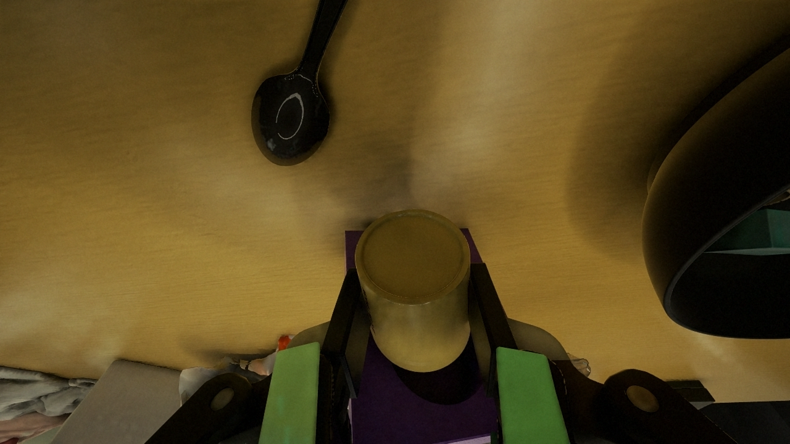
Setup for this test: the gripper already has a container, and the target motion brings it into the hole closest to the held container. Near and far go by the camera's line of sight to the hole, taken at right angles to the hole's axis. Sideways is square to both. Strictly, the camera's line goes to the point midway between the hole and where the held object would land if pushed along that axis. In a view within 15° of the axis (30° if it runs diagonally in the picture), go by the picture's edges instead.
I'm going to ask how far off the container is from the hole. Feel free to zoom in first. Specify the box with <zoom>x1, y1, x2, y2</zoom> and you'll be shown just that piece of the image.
<zoom>270, 174, 540, 444</zoom>
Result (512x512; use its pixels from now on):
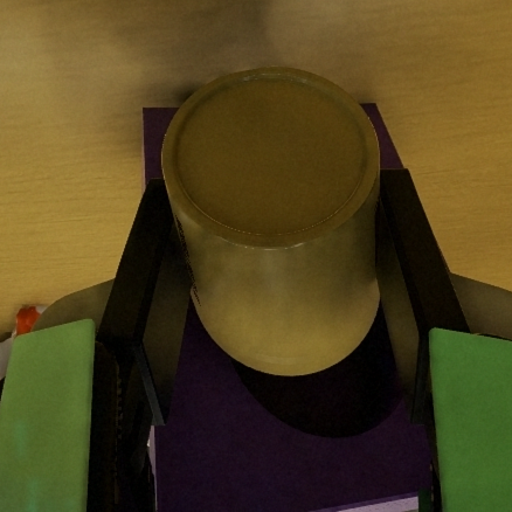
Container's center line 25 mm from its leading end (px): (276, 217)
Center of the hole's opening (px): (317, 320)
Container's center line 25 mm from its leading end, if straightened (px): (306, 215)
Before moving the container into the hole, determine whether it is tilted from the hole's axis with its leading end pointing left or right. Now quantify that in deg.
12° right
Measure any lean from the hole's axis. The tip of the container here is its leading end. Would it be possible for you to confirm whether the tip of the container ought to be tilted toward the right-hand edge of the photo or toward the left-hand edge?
It ought to be tilted toward the left-hand edge.
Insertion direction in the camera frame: [-0.14, 0.69, 0.71]
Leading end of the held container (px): (282, 269)
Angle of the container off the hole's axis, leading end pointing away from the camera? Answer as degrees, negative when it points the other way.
9
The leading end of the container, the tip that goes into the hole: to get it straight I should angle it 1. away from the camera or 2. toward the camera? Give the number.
2
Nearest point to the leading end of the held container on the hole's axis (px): (329, 300)
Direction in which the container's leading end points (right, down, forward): [0.12, 0.68, 0.73]
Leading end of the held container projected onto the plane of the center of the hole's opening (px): (273, 290)
